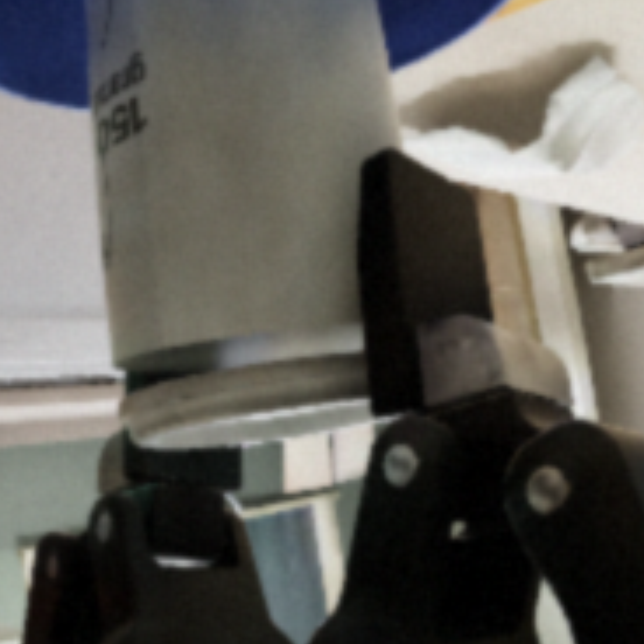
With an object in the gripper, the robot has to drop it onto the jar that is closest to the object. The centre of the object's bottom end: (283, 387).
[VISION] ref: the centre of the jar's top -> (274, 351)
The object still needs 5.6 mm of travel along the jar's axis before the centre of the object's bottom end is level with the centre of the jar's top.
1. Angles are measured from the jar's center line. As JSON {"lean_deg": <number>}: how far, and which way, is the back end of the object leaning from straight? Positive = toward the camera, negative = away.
{"lean_deg": 5}

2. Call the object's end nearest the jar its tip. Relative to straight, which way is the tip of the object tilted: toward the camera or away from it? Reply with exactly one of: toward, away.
away

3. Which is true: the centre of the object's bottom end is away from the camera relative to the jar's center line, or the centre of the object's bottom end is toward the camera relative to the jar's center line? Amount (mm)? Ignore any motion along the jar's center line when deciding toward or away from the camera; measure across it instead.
Can't tell exactly from this view: probably between 10.0 mm toward and 13.0 mm away. I'd look again from closer, or from another side.

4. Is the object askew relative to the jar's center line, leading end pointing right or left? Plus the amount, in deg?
1 degree left

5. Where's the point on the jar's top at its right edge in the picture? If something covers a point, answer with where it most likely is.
(434, 329)

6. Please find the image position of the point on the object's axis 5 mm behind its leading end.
(288, 419)

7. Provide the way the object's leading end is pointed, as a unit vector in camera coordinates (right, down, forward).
[-0.15, -0.95, 0.29]

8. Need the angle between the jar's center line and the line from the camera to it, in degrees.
84

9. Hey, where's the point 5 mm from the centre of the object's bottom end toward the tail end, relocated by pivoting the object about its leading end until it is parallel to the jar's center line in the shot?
(287, 419)

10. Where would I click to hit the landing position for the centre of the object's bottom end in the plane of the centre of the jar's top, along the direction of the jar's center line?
(278, 350)
